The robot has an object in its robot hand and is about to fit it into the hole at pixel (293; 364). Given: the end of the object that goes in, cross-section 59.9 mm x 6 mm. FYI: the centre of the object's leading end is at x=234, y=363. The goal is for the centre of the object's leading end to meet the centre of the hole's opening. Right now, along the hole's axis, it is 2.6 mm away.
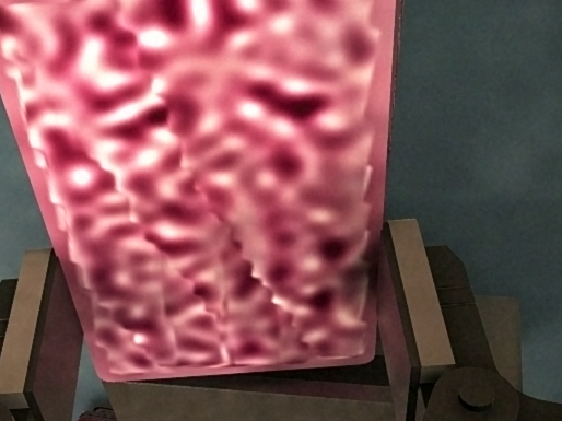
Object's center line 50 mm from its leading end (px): x=213, y=185
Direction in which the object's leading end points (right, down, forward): [0.10, 0.66, 0.74]
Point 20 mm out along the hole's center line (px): x=285, y=303
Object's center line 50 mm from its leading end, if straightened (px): x=196, y=188

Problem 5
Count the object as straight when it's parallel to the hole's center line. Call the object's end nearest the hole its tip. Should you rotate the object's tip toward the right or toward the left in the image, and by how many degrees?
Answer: Toward the right, 3°

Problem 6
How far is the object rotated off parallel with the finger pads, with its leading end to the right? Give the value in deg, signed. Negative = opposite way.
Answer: -1

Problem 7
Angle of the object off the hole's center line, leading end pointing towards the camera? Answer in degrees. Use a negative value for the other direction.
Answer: 0

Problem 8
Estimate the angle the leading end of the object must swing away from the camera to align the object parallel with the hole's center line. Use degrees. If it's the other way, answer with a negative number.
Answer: 0

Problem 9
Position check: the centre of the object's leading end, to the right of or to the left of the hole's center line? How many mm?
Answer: Left, 13 mm

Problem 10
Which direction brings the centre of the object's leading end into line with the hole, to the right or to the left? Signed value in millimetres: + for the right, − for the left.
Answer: 13

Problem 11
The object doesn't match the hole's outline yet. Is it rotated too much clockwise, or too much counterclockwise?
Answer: It's rotated too much counterclockwise.

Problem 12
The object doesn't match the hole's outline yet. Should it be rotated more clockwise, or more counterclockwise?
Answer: It should be rotated more clockwise.
